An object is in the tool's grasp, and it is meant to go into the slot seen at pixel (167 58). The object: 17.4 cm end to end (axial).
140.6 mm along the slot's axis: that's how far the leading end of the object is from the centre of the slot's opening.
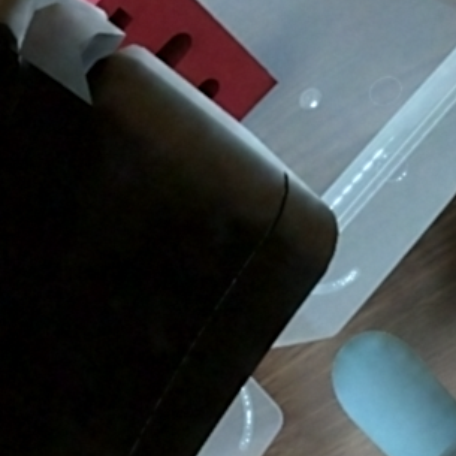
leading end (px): (346, 344)
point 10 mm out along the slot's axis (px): (175, 69)
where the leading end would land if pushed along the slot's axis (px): (133, 66)
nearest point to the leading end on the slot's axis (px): (388, 316)
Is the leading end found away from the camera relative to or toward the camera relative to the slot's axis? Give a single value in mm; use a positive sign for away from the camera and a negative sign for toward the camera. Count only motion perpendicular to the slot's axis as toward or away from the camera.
-8.3
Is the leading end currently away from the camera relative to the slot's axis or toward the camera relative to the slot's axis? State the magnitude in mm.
toward, 8.3 mm
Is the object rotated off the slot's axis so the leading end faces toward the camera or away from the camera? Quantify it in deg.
away, 5°
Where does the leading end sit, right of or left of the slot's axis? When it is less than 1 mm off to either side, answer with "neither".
left
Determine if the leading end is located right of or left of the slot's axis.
left
